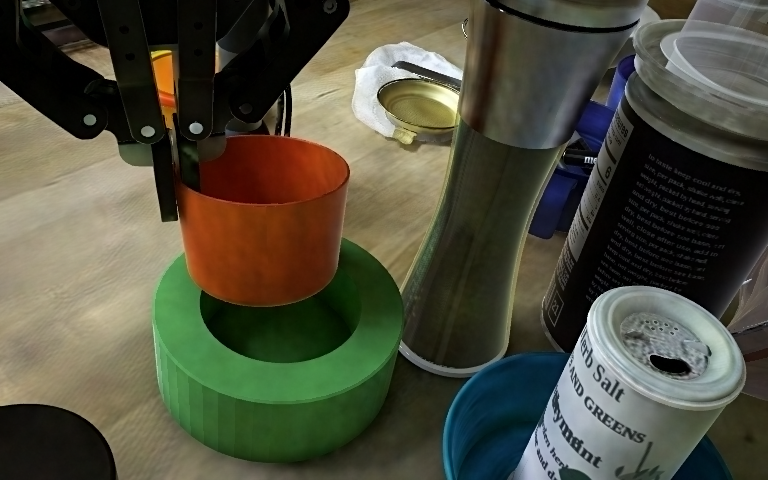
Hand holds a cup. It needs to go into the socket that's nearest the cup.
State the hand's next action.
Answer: Tilt the cup's rear end 2.9° right and 10.9° closer to the camera, pivoting on its leading end. Move the cup 9.1 mm right and 13.1 mm closer to the camera. Then push it straight in.
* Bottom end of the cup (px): [263, 269]
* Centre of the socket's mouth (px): [282, 300]
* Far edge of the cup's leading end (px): [267, 236]
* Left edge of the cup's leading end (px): [193, 268]
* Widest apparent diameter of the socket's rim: 162 px
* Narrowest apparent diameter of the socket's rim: 115 px
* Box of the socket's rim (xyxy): [200, 248, 361, 363]
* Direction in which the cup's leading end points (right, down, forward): [-0.08, 0.87, 0.49]
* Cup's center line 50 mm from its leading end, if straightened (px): [268, 179]
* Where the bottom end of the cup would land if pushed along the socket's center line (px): [263, 278]
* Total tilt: 11.3°
